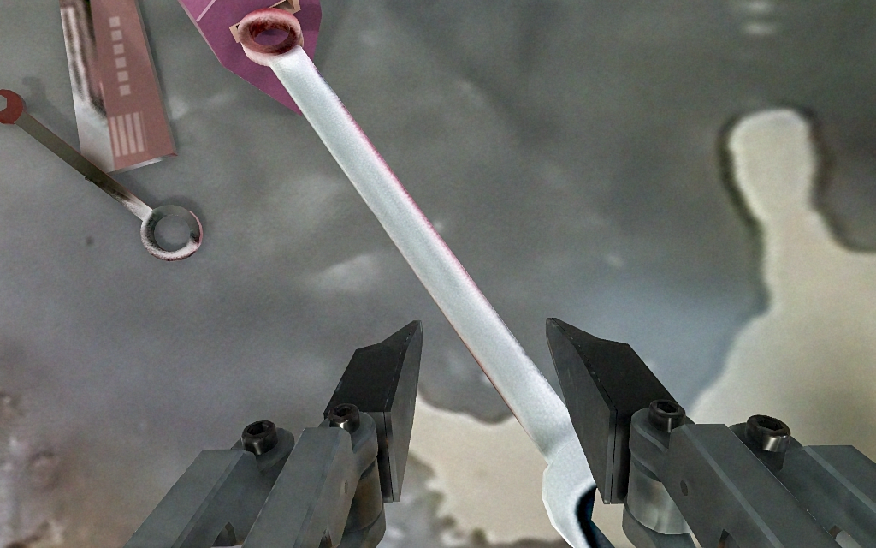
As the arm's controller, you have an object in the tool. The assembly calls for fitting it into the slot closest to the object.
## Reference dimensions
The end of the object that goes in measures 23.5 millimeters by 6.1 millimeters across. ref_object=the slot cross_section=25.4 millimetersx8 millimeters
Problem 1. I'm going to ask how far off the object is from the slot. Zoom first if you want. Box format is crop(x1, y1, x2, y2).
crop(140, 0, 420, 280)
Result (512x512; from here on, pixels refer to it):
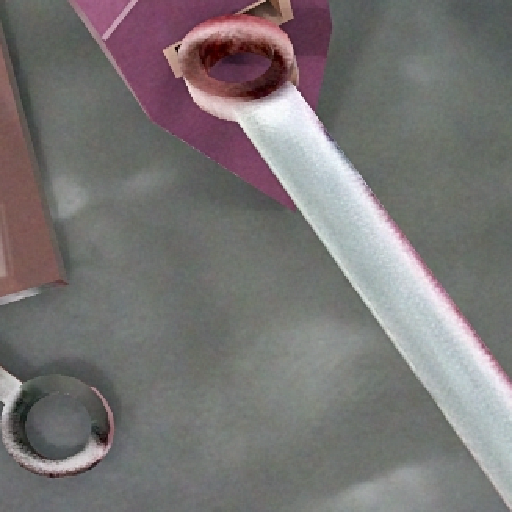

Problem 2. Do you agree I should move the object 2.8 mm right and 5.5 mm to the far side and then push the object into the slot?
Not yet. Swing the object's tail end 13° to the far side, pivoting on its leading end. Twist it 5° counterclockwise, as seen from its tail end. Then make that move, and push it straight in.
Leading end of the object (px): x=214, y=31
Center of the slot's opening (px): x=230, y=33
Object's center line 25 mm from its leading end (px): x=270, y=109
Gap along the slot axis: 1.6 mm
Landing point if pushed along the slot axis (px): x=209, y=25
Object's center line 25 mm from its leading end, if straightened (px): x=279, y=126
